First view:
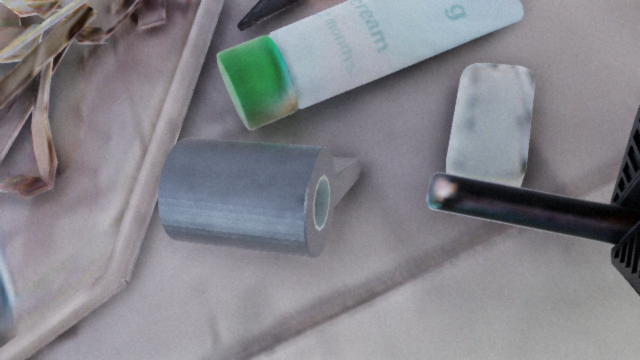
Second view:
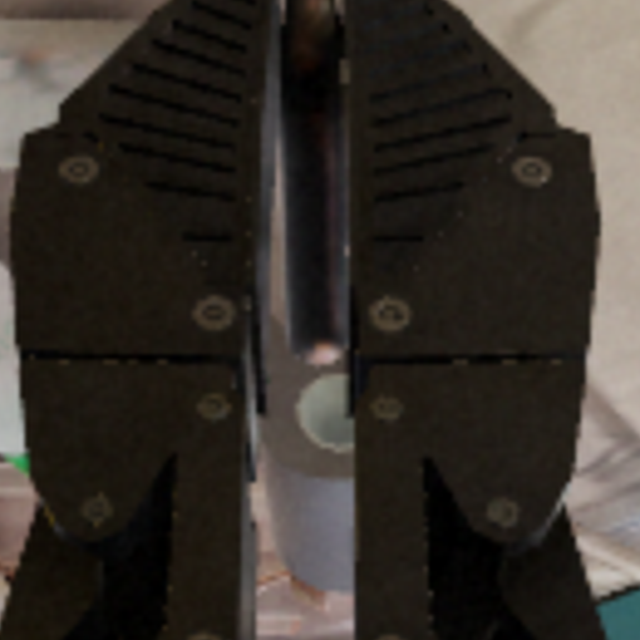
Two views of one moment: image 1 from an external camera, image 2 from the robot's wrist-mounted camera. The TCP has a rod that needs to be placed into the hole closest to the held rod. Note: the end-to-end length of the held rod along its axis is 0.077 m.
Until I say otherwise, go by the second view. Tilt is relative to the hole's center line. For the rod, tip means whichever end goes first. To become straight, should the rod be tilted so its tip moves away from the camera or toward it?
It should be tilted so its tip moves away from the camera.

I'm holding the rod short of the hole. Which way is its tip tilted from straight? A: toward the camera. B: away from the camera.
A

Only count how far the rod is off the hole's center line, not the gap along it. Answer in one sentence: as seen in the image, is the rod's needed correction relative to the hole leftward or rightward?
Its needed correction is rightward.

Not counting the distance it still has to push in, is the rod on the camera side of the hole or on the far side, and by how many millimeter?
On the camera side, 8 mm.

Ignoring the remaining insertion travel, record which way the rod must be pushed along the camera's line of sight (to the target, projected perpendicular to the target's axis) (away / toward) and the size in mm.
Away, 8 mm

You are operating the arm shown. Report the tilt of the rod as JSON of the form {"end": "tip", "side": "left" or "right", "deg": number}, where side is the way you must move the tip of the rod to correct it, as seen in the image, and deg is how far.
{"end": "tip", "side": "right", "deg": 2}

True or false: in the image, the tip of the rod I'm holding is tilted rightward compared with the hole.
False

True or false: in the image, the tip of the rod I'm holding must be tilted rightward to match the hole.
True
